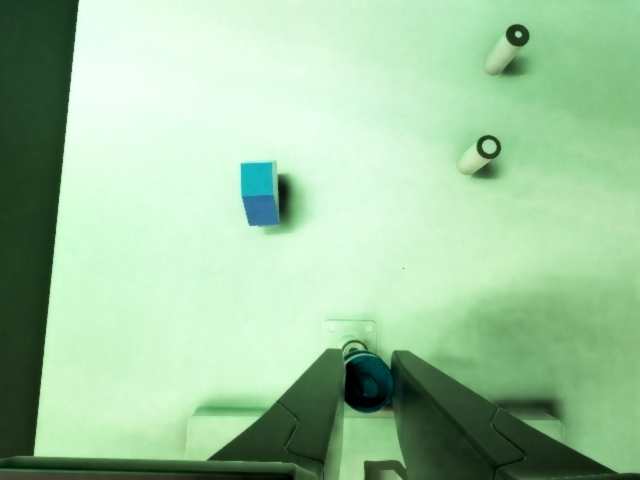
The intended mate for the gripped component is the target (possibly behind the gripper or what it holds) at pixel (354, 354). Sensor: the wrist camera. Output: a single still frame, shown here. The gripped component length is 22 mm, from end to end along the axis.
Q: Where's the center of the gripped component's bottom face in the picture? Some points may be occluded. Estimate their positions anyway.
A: (361, 376)
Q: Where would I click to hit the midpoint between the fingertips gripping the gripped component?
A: (360, 369)
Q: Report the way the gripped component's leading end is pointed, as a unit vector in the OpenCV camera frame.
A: [0.01, 0.20, 0.98]
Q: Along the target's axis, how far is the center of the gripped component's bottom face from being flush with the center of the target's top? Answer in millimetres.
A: Unclear from nearly end-on: probably 4 to 17 mm. A look from the side would help.
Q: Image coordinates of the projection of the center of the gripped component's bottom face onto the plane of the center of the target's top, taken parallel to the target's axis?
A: (358, 371)
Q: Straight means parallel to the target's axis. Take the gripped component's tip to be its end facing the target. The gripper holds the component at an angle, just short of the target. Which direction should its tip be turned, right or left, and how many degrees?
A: Left, 2 degrees
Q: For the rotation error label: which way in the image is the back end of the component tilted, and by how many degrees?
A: Left, 2°
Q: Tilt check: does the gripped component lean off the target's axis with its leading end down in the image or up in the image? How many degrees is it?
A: Down, 5°
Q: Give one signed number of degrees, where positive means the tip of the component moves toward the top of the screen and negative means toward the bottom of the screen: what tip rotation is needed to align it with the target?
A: 5
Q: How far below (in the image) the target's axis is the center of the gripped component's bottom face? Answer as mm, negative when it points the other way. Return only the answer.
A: 5.0
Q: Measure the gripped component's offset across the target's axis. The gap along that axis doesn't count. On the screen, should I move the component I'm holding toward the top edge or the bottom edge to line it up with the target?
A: top
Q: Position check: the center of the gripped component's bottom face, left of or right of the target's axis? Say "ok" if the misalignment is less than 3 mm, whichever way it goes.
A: ok
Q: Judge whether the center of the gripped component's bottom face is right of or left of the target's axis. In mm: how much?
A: Right, 1.2 mm
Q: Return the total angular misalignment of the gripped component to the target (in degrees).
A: 5°
